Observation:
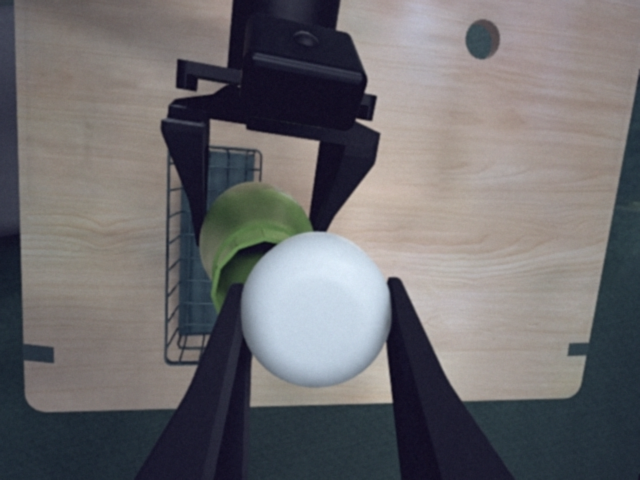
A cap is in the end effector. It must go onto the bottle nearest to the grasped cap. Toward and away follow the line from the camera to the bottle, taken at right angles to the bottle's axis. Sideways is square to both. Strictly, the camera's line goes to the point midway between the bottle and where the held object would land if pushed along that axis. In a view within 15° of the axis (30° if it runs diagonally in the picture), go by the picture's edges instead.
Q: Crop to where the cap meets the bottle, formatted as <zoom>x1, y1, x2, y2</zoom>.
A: <zoom>140, 150, 440, 450</zoom>
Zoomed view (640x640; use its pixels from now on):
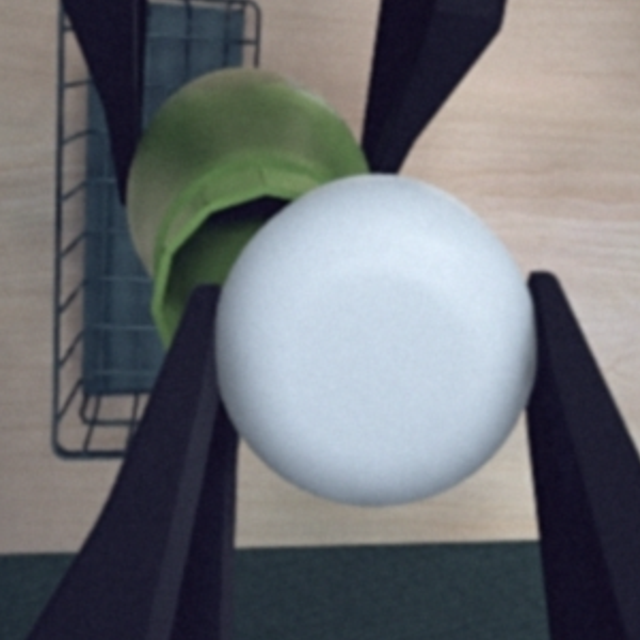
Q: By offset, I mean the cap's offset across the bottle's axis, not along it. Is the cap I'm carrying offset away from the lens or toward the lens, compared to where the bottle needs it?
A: It's offset away from the lens.
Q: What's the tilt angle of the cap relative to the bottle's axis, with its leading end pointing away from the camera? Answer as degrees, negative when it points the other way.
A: 8
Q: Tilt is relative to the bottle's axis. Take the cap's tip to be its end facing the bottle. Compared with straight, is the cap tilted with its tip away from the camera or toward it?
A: It's tilted with its tip away from the camera.
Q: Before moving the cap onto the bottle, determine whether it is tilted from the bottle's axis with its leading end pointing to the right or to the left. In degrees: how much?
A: right, 8 degrees
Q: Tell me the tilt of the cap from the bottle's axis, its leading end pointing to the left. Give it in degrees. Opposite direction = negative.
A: -8
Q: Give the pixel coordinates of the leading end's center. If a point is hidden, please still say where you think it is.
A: (377,313)
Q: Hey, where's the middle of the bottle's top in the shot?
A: (271,300)
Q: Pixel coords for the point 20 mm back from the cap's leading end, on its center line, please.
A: (377,345)
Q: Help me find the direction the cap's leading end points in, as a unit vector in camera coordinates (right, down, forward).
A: [-0.01, -0.08, 1.00]
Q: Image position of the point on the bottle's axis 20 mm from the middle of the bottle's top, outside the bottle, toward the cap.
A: (279,341)
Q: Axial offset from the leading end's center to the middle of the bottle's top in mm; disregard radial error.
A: 8.9 mm
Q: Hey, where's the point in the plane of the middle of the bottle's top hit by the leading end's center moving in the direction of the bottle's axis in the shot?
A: (367,297)
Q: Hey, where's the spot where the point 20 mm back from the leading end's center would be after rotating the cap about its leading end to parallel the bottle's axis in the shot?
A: (403,357)
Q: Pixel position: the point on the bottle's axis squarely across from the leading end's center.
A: (274,317)
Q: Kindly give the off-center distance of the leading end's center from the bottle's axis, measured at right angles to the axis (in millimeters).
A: 15.8 mm
